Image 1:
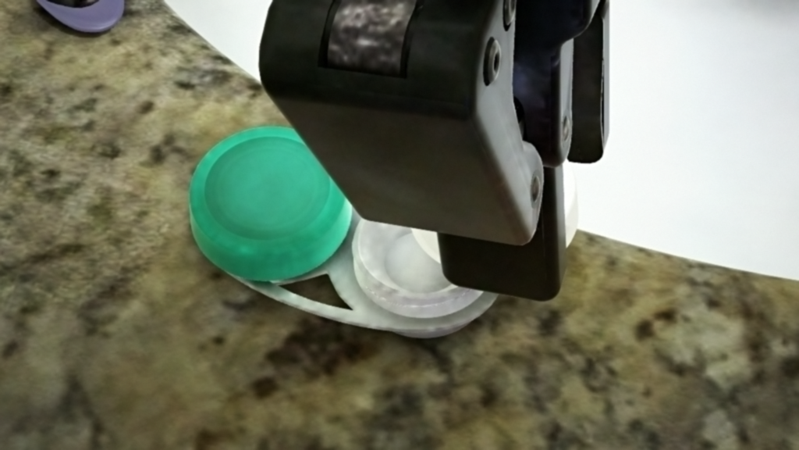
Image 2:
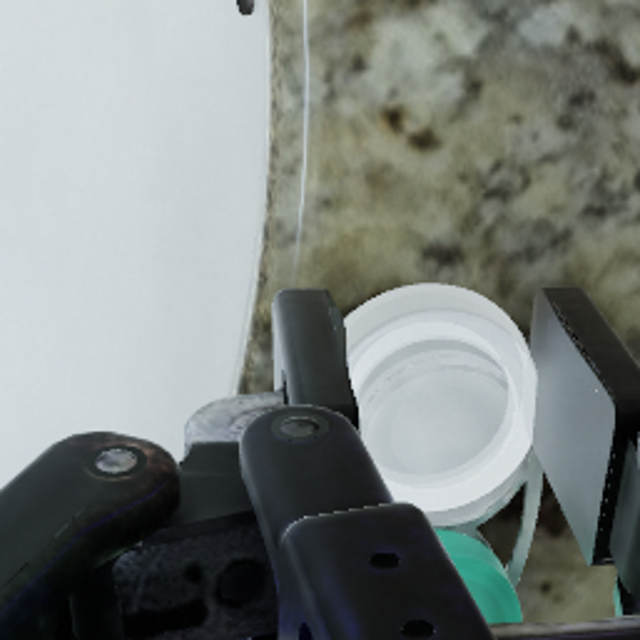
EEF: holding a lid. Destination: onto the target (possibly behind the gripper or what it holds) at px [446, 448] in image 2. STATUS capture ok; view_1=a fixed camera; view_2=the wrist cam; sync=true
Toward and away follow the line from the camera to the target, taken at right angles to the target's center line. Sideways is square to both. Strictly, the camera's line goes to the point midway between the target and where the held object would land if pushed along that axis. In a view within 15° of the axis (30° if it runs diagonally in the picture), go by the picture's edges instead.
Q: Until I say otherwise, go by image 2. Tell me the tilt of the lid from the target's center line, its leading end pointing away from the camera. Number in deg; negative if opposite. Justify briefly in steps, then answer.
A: If it were straight, the lid would be seen about 24° from end-on
It's seen about 25° from end-on
Its back end leans 25 - 24 = 1° further from the camera, so its leading end points nearer to the camera
Answer: -1
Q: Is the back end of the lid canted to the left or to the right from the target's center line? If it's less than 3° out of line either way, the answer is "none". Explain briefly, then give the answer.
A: Leading end at [423, 390]
10 mm back along its center line: [435, 419]
If it were straight, that would be at [436, 418]
The difference has a component of 0.3 px to the left
At about 7.48 px/mm, that's 0.3 / 7.48 = 0.0 mm
Its back end leans asin(0.0 / 10) = 0° that way
Answer: none
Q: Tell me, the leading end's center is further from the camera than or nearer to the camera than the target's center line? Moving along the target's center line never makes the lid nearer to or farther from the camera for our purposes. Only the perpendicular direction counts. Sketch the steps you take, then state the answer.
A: Image 2: leading end at [423, 390], target at [446, 448]
Image 1: leading end at [493, 212], target at [423, 242]
Let g be the gap along the axis, d the offset away from image 2's camera, and s the offset to the right in image 2
s ≈ 0.4 mm
In image 2 it looks -8.7 mm out along the axis: 0.46 g + 0.89 d = -8.7
In image 1 it looks 5.3 mm out along the axis: 0.64 g - 0.11 d - 0.76 s = 5.3
Solving: g = 6.5 mm, d = -13.1 mm
Answer: Nearer
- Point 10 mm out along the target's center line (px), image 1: [423, 207]
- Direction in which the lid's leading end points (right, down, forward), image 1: [0.02, 0.65, 0.76]
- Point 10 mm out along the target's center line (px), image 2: [459, 477]
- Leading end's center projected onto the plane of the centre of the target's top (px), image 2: [415, 373]
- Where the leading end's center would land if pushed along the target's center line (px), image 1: [492, 235]
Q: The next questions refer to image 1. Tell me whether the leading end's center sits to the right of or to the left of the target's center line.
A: Right
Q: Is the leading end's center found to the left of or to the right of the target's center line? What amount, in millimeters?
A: 13.1 mm right
